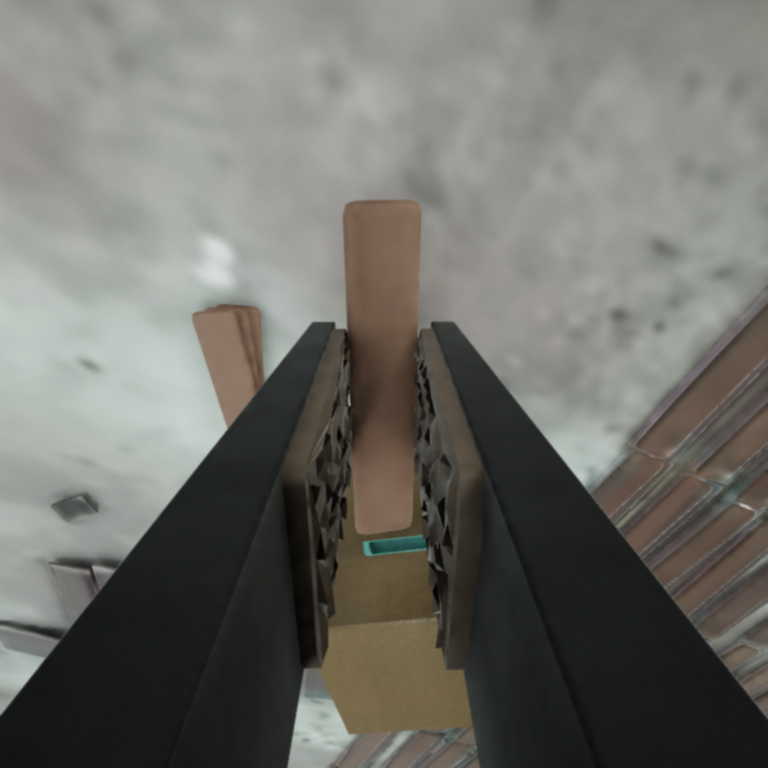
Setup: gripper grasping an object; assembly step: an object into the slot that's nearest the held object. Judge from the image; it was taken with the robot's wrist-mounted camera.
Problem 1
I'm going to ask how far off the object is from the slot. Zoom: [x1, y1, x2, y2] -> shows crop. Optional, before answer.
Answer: [170, 360, 500, 690]
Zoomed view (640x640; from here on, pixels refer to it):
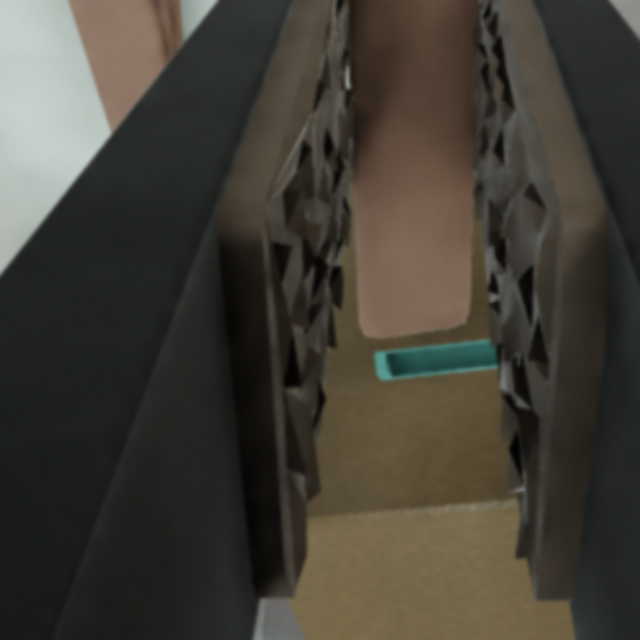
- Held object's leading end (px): (416, 333)
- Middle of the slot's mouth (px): (445, 358)
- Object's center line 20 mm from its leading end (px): (415, 179)
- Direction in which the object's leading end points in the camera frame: [0.00, 0.91, 0.42]
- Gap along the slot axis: 10.3 mm
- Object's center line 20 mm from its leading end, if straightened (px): (378, 193)
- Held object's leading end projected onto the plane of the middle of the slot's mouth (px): (432, 394)
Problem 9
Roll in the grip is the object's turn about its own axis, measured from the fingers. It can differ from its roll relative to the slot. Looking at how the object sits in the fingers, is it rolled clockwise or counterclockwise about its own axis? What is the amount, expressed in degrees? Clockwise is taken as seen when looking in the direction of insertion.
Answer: 11° counterclockwise
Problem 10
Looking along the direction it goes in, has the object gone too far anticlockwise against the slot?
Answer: Yes
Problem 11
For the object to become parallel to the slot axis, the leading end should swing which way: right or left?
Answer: Right
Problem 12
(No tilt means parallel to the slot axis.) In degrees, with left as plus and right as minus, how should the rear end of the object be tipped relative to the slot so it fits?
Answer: +11°
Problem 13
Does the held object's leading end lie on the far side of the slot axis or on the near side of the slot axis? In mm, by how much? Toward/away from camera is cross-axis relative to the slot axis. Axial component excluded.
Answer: 4.5 mm to the near side
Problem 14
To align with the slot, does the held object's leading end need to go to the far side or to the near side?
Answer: Far side
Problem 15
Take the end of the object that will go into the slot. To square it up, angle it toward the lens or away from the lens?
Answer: Away from the lens
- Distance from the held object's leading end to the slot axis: 5.2 mm
